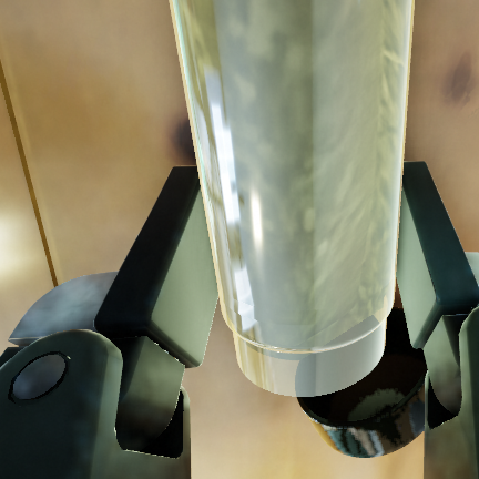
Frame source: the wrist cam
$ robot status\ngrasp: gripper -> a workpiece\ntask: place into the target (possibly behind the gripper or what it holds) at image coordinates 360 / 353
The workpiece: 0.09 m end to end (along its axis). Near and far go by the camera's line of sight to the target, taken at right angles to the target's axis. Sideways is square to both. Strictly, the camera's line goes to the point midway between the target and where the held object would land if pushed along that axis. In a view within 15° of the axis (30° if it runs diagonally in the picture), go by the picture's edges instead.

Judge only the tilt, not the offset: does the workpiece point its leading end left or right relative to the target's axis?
left
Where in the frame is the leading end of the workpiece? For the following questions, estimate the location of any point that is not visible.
[313, 335]
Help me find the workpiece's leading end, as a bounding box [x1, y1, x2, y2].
[236, 297, 384, 396]
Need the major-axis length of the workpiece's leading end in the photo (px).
149 px
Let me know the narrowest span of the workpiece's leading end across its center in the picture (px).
98 px
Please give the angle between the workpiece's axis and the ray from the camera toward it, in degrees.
52°
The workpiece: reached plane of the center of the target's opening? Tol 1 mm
no
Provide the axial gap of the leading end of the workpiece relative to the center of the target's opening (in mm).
14.7 mm
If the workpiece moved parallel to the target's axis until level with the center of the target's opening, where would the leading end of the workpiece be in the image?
[332, 371]
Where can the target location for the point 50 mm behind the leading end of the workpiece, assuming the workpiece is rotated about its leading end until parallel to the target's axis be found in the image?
[219, 162]
